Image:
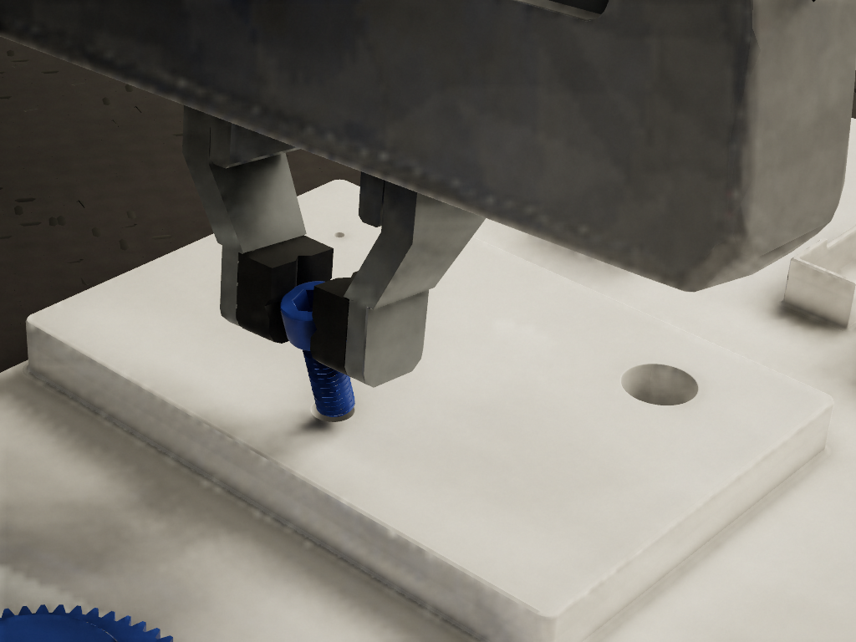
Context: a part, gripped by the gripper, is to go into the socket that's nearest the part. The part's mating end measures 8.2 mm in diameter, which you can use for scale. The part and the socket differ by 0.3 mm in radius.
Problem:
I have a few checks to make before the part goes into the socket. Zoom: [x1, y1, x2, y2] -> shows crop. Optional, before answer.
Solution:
[270, 340, 400, 470]
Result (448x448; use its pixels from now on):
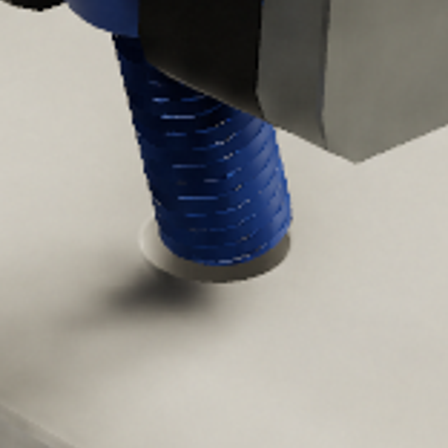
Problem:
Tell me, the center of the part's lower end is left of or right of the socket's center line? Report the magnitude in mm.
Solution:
right, 0.7 mm
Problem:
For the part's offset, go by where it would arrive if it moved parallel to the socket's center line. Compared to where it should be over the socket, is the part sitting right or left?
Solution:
right
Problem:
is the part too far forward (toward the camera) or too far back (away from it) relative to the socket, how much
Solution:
too far forward, 3.9 mm
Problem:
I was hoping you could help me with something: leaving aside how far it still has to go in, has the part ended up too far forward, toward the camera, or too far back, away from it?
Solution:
forward
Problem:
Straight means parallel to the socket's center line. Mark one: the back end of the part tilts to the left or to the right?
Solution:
left
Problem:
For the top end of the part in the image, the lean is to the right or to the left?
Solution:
left
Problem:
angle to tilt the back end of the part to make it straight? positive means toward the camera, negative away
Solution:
-9°
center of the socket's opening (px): (215, 239)
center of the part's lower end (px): (227, 224)
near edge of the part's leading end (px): (227, 271)
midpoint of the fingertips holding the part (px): (167, 41)
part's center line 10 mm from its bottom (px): (198, 100)
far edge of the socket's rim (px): (216, 199)
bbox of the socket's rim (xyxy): [142, 199, 288, 280]
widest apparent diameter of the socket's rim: 147 px
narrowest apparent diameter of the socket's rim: 80 px
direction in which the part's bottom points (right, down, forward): [0.14, 0.76, 0.63]
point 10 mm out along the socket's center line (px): (219, 101)
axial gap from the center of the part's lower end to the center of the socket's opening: 3.7 mm
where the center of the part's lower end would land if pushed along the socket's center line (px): (225, 275)
